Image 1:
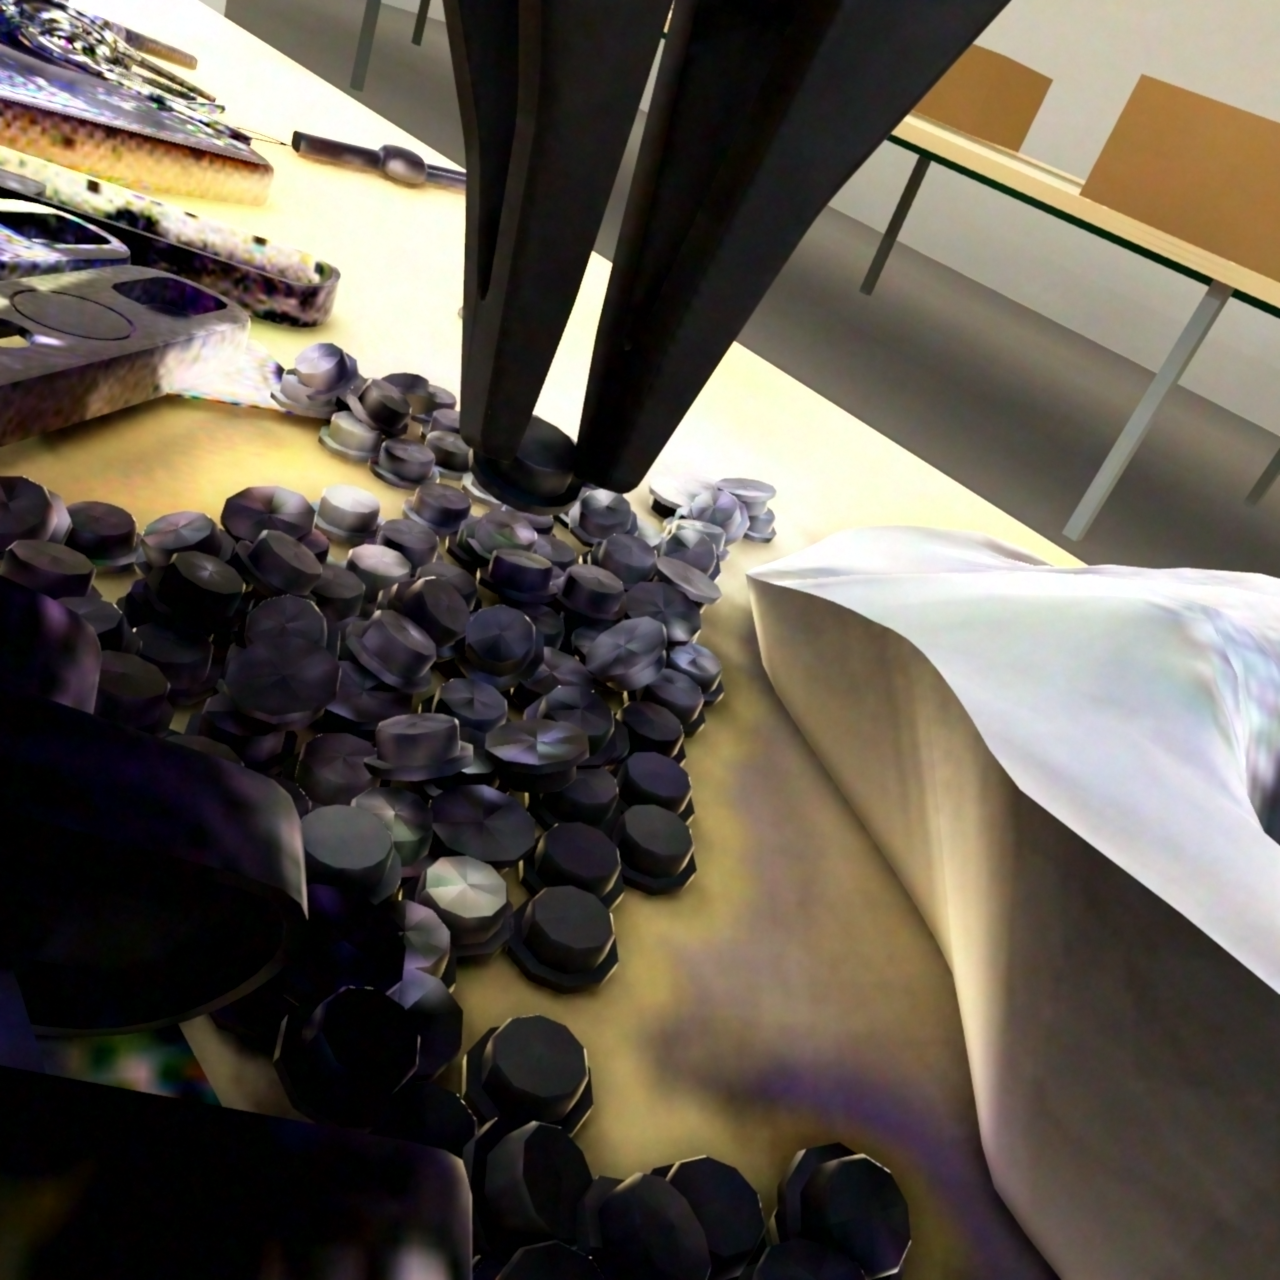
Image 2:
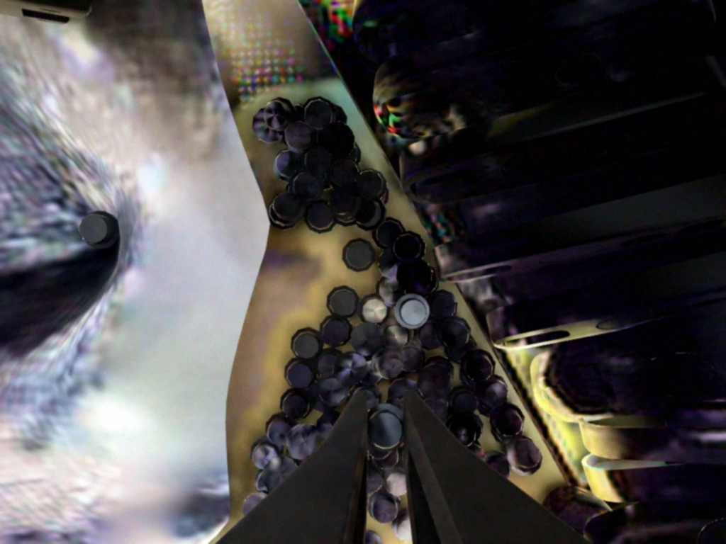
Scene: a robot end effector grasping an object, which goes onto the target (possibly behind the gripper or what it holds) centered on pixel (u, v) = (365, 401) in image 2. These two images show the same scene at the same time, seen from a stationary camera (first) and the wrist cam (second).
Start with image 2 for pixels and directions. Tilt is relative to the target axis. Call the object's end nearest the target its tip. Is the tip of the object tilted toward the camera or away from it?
away
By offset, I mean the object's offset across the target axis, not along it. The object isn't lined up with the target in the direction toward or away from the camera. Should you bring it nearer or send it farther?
Farther
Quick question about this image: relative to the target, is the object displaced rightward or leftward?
It's displaced rightward.
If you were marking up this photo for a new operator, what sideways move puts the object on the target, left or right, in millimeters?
Left, 4.9 mm
